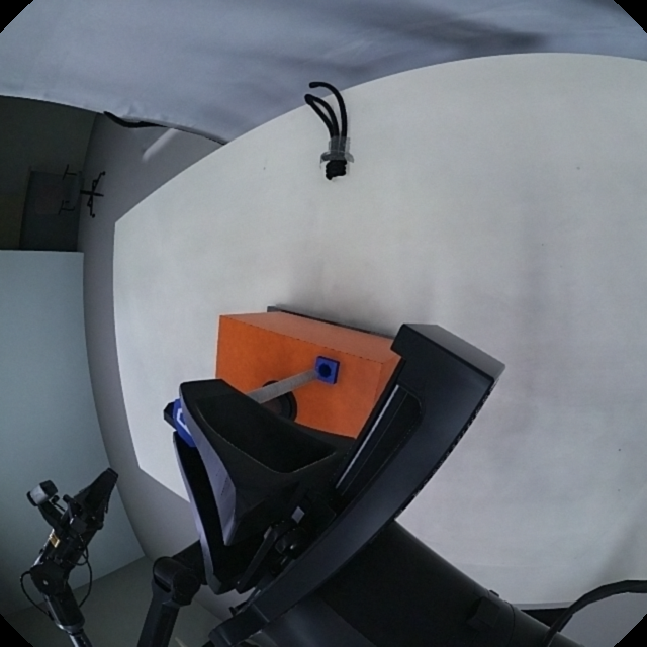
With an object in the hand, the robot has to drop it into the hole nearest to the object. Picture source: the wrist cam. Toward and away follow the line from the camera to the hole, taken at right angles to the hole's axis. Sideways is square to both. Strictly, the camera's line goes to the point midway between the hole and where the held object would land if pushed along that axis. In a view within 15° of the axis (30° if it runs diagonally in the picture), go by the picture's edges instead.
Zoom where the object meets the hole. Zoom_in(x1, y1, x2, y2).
zoom_in(260, 320, 370, 430)
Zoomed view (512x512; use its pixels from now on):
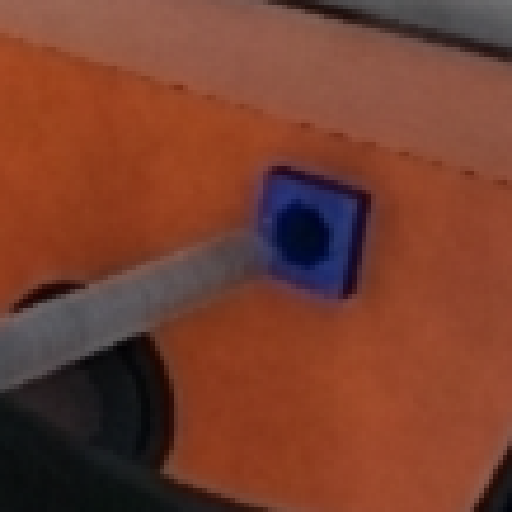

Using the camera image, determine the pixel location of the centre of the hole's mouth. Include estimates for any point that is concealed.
[302, 235]

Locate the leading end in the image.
[257, 251]

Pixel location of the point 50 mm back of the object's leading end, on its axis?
[48, 336]

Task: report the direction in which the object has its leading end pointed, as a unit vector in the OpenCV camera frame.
[0.49, -0.07, 0.87]

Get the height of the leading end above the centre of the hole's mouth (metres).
0.0105 m

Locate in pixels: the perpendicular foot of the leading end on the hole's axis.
[267, 249]

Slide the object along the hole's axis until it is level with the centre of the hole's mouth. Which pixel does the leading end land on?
[292, 237]

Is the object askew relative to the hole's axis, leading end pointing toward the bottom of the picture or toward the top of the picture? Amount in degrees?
0°

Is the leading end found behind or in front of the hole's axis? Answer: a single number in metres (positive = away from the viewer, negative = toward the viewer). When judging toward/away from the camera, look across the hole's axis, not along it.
+0.0019

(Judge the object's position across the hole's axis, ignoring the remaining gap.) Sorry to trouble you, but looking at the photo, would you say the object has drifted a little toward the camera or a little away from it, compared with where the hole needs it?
away
